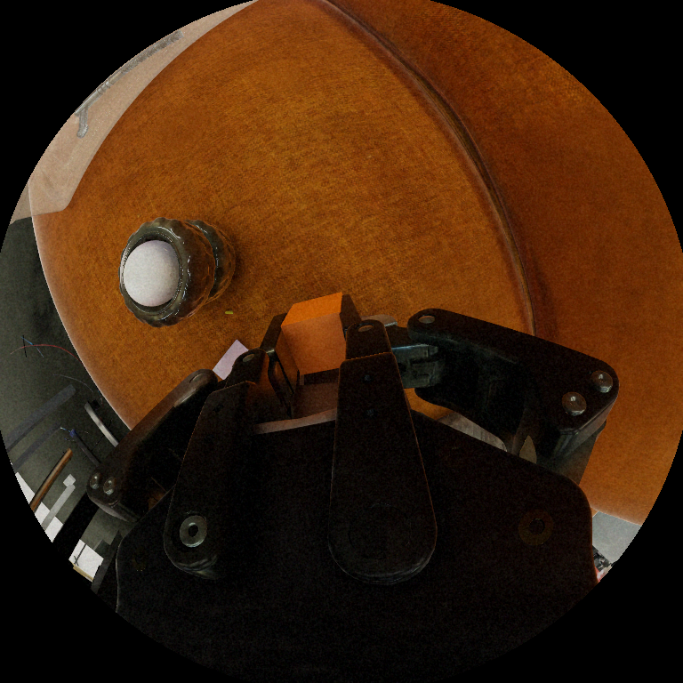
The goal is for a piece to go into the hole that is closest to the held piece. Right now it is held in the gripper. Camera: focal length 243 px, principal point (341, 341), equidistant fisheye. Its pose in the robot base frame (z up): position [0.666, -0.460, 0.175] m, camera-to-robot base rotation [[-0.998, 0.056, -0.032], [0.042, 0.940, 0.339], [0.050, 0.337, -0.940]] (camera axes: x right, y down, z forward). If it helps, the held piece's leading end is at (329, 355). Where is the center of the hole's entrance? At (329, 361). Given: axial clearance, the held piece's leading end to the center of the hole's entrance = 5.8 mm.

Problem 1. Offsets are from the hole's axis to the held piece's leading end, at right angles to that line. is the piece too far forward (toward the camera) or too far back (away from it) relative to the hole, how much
too far forward, 2 mm
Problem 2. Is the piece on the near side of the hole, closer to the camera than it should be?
Yes
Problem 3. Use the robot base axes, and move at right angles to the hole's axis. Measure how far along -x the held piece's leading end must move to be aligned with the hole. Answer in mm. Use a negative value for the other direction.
0
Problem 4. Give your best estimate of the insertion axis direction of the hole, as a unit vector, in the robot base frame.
[0.00, 0.95, -0.30]
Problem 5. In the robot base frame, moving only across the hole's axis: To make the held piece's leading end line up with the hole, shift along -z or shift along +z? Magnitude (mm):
-z, 2 mm
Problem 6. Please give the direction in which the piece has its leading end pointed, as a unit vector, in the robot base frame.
[-0.22, 0.97, -0.14]
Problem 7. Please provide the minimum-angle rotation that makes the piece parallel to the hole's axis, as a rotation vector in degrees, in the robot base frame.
[-9, -4, -12]
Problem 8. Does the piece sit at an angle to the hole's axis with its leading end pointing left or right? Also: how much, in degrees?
Right, 12 degrees
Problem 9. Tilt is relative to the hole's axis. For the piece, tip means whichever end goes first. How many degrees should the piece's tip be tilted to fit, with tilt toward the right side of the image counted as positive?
-12°
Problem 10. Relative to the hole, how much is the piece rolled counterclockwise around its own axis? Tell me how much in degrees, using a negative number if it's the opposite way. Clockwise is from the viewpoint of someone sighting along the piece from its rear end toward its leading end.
-6
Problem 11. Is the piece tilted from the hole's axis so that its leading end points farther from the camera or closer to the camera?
Closer
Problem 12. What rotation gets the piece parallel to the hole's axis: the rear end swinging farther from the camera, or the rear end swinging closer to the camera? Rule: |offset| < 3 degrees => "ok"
Closer
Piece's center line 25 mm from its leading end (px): (313, 307)
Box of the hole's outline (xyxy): [299, 341, 362, 385]
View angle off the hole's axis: 48 degrees
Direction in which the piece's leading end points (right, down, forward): [0.25, 0.85, 0.47]
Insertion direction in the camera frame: [0.02, 0.79, 0.61]
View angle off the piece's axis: 60 degrees
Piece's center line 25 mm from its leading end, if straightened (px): (326, 309)
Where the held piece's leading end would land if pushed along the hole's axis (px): (329, 363)
